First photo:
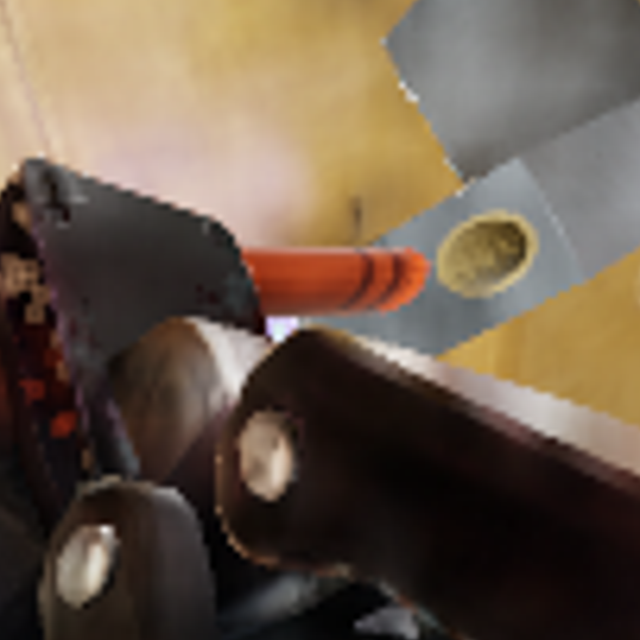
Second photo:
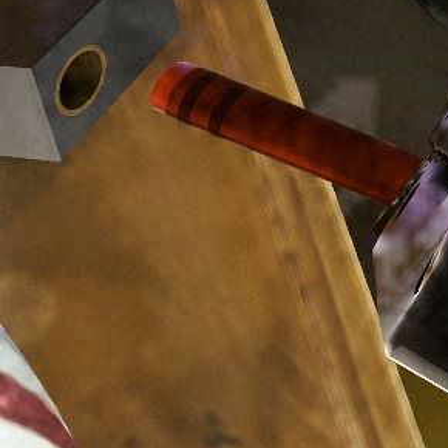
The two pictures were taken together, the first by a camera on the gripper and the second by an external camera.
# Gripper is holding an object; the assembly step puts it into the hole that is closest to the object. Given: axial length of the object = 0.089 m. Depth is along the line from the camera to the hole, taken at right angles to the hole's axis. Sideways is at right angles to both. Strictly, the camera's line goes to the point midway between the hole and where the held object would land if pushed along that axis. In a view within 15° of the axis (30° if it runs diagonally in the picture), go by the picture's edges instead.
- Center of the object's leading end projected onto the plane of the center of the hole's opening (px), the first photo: [446, 252]
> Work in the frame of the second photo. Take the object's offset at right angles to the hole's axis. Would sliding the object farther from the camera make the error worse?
Yes
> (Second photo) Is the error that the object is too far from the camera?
Yes
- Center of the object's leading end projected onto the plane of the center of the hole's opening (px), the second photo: [100, 77]
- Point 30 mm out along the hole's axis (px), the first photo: [336, 335]
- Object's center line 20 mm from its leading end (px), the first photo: [277, 283]
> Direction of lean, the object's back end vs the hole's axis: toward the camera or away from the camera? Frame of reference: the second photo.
Away
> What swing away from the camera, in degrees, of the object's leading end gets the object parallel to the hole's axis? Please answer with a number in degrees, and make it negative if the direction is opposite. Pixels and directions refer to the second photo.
+4
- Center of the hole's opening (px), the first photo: [485, 254]
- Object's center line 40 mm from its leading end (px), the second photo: [398, 177]
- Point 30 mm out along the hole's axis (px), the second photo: [260, 97]
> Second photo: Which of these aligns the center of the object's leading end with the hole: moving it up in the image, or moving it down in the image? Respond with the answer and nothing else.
Down
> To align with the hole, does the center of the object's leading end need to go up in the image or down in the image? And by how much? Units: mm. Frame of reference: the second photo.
Down, 1 mm
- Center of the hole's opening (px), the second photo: [81, 80]
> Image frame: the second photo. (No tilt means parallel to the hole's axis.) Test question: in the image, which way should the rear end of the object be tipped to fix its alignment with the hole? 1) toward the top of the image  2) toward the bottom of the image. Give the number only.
1
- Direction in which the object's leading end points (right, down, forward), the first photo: [0.55, 0.04, 0.83]
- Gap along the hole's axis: 12 mm
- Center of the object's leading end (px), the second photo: [167, 84]
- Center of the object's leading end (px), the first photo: [391, 280]
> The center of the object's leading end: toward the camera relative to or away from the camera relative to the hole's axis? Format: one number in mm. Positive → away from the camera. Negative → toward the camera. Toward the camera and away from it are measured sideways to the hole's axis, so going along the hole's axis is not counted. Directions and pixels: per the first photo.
+5
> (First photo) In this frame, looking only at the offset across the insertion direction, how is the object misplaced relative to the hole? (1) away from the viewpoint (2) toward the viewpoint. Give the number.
1
